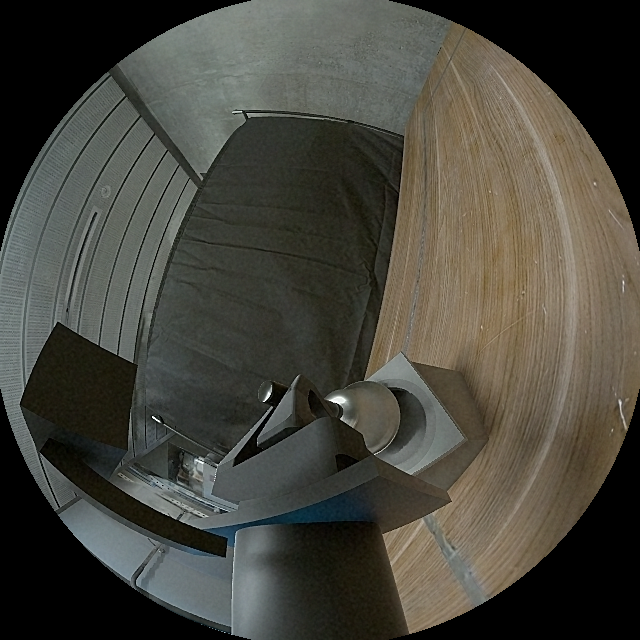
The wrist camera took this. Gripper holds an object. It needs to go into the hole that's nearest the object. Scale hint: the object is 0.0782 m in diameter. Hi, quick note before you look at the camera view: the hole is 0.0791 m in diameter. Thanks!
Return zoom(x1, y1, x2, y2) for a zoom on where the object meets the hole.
zoom(210, 340, 460, 590)
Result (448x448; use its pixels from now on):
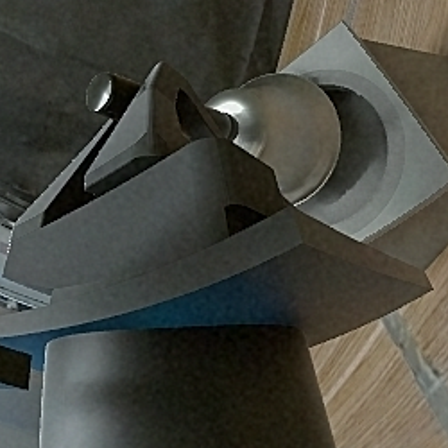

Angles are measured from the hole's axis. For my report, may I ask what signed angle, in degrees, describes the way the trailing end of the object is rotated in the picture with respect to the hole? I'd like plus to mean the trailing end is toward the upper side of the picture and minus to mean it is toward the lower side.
-2°

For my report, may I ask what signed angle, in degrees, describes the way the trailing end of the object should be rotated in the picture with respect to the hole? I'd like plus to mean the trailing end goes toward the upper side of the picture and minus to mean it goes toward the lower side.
+2°

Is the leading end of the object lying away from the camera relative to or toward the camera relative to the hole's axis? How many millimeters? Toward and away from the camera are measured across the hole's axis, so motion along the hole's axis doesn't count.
Away, 24.4 mm

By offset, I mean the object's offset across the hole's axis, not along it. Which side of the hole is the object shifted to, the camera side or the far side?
The far side, 24.4 mm.

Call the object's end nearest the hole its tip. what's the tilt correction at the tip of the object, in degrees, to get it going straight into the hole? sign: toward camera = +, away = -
+5°

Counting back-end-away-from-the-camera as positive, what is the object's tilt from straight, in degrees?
-5 degrees

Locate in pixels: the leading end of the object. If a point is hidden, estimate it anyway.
(272, 141)

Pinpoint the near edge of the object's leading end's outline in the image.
(338, 159)

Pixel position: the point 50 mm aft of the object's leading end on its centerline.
(225, 130)

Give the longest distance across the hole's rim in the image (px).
147 px

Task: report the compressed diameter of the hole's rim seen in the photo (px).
131 px

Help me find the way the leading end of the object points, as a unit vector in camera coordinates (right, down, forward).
[0.57, 0.45, 0.69]

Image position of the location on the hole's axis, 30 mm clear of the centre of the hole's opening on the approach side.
(290, 147)

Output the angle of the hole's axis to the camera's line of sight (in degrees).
24°

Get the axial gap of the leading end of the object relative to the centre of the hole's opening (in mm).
6.4 mm

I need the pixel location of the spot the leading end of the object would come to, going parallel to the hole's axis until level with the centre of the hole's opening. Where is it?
(278, 142)
